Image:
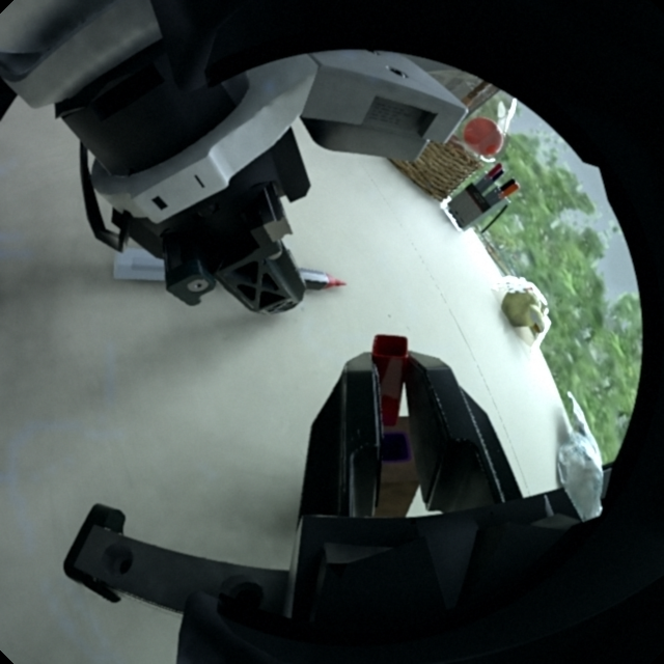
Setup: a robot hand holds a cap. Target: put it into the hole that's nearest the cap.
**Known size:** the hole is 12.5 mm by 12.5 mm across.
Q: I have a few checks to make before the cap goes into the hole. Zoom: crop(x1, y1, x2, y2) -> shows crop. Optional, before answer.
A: crop(290, 300, 480, 490)
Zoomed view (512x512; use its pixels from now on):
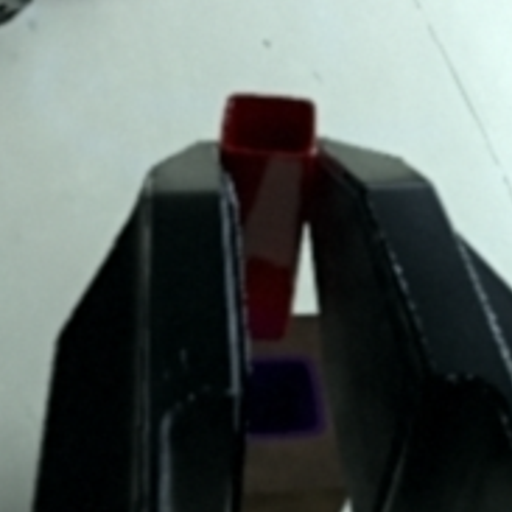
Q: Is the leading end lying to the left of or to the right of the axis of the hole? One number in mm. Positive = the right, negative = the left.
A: -4.4
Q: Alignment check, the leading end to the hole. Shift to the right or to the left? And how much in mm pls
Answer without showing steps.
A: right, 4.4 mm
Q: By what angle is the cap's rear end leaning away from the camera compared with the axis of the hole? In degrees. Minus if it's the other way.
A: -4
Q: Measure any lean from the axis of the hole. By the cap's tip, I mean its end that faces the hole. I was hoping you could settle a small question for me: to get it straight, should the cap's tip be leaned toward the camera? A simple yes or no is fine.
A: Yes
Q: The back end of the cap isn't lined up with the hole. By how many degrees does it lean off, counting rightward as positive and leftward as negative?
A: -2°
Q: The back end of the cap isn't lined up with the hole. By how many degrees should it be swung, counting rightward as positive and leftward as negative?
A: +2°
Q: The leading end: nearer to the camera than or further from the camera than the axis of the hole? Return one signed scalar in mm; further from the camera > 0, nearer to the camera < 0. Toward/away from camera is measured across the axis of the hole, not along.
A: +9.0
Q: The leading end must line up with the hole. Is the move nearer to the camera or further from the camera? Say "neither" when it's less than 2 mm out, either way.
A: nearer
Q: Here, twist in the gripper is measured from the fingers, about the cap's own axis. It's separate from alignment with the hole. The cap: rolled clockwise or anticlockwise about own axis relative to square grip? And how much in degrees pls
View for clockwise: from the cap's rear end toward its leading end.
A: clockwise, 10°
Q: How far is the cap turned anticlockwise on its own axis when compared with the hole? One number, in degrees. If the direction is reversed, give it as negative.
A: -12
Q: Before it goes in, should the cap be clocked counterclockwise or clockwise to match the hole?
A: counterclockwise
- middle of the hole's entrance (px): x=270, y=396
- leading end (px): x=253, y=314
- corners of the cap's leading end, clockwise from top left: x=223, y=283, x=291, y=290, x=286, y=346, x=213, y=338
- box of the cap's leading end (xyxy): [213, 283, 291, 346]
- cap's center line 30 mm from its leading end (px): x=266, y=156
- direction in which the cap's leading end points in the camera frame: [0.06, 0.80, 0.60]
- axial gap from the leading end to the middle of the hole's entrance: 6.7 mm
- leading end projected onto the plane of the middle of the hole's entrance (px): x=249, y=343
